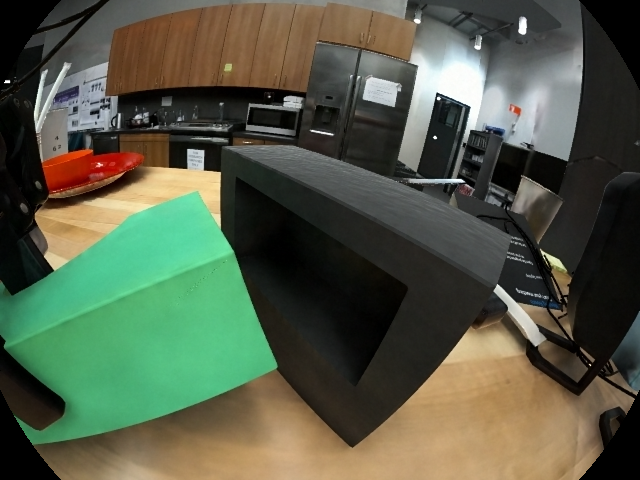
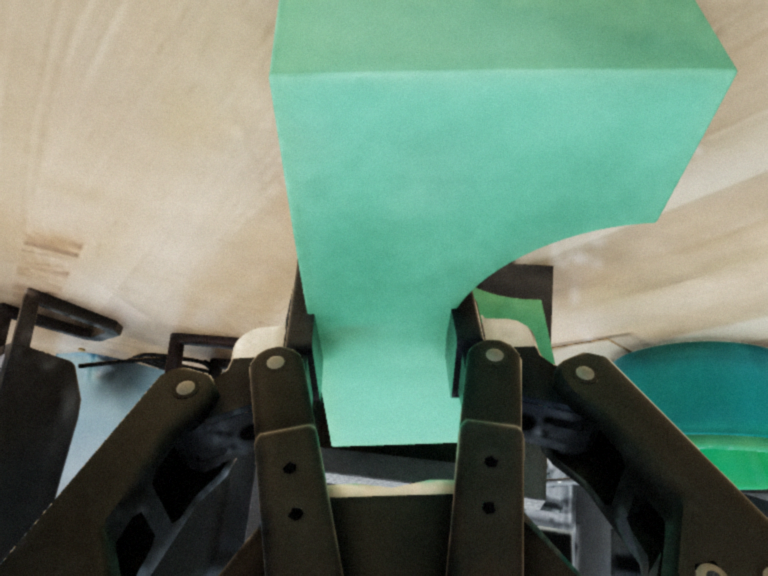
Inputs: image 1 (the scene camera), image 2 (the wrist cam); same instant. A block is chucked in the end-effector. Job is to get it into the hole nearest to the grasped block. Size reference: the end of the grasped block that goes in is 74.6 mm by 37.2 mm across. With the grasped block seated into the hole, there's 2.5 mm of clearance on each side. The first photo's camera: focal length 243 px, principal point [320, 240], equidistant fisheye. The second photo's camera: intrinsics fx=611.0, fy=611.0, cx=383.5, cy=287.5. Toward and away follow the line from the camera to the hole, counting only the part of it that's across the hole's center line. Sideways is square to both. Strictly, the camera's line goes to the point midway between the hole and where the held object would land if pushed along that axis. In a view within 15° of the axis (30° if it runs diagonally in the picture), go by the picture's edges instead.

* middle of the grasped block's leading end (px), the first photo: [223, 256]
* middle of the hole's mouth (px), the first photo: [284, 269]
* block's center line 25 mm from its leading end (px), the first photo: [159, 282]
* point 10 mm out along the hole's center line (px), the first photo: [258, 278]
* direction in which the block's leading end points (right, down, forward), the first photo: [0.84, -0.34, 0.43]
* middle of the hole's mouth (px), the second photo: [397, 402]
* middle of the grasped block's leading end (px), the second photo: [431, 396]
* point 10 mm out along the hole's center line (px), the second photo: [393, 395]
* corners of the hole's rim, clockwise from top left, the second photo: [312, 344], [501, 360], [494, 467], [293, 444]
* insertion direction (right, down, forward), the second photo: [0.17, 0.41, 0.90]
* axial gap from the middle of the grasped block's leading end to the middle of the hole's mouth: 15 mm
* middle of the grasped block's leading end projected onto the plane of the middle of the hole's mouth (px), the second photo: [435, 406]
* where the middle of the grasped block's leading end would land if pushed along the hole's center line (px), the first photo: [260, 246]
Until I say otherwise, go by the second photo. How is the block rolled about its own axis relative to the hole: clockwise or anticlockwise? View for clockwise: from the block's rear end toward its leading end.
anticlockwise
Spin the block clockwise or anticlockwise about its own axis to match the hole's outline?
clockwise
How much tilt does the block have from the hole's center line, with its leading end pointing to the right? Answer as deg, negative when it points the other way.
-14
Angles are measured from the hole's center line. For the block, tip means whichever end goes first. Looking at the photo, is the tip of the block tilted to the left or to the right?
To the left.
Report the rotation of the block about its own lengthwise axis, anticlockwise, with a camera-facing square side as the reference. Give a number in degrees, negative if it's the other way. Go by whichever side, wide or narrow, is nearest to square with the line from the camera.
12
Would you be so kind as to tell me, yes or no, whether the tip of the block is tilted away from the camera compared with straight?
No
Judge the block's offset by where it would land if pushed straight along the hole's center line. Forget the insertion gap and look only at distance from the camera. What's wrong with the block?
Too close to the camera.
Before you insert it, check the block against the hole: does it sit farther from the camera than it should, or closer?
Closer
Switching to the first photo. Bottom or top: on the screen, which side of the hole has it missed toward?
top
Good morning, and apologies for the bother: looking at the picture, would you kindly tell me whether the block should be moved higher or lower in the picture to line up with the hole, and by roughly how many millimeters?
Lower, by 10 mm
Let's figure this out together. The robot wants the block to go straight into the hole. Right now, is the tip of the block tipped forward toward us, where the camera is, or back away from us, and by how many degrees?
Forward toward us, 15 degrees.
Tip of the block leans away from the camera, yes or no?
No
